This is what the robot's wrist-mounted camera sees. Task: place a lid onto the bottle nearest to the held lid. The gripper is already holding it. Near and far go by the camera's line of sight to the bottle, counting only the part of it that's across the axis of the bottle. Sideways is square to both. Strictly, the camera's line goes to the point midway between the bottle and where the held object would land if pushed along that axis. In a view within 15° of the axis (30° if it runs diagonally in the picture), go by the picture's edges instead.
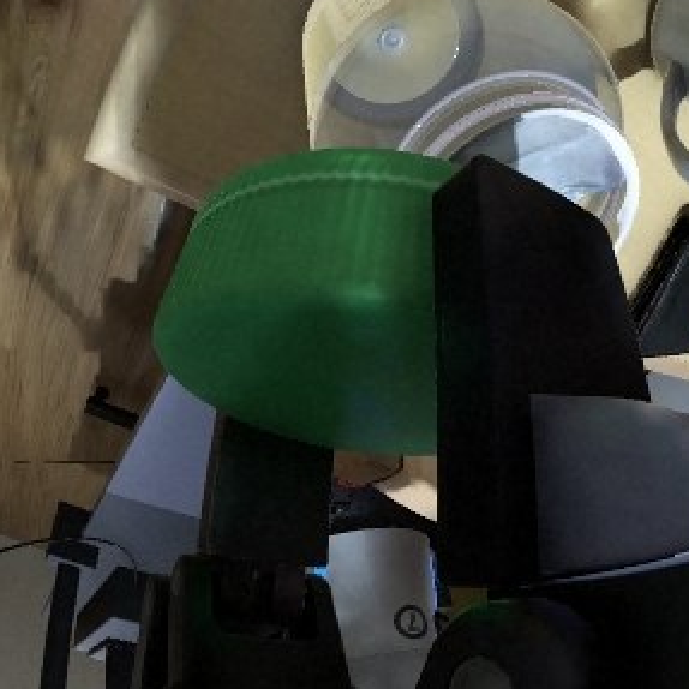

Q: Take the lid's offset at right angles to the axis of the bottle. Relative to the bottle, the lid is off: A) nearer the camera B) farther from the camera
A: A
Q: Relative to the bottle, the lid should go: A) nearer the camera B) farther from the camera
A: B
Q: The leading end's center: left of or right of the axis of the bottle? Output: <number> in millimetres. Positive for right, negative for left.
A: -28.1
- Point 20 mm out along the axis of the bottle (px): [580, 296]
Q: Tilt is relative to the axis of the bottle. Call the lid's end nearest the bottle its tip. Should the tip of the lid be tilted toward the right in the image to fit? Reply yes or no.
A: no
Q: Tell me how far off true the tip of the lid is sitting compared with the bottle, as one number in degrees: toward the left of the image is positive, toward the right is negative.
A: -20°
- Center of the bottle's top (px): [533, 228]
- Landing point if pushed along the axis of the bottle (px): [366, 239]
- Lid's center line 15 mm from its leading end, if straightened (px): [394, 360]
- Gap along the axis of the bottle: 13.2 mm
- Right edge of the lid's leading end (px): [571, 256]
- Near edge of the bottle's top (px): [494, 122]
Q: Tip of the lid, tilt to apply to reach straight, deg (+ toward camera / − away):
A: -10°
